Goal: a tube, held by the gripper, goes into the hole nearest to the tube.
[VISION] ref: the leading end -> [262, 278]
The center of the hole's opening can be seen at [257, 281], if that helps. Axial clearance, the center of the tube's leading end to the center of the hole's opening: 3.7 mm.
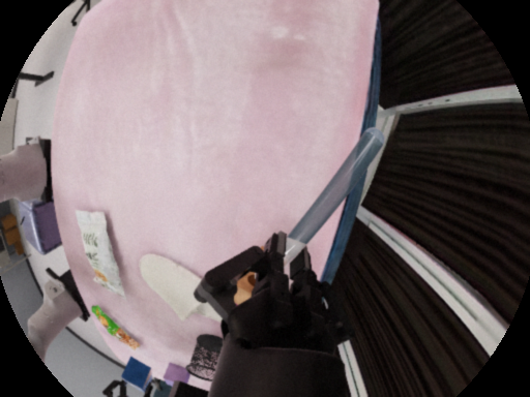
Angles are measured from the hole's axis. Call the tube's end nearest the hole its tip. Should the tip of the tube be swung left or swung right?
It should be swung right.

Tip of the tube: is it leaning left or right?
Left.

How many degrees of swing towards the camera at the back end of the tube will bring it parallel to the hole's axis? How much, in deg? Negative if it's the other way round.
-4

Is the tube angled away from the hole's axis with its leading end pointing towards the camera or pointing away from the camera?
Away

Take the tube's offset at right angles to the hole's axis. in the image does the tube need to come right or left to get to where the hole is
left

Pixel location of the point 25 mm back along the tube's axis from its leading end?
[274, 265]

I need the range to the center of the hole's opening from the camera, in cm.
22.3 cm

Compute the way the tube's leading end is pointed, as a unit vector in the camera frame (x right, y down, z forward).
[-0.53, 0.78, 0.33]

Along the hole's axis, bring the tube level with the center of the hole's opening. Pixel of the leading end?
[261, 281]
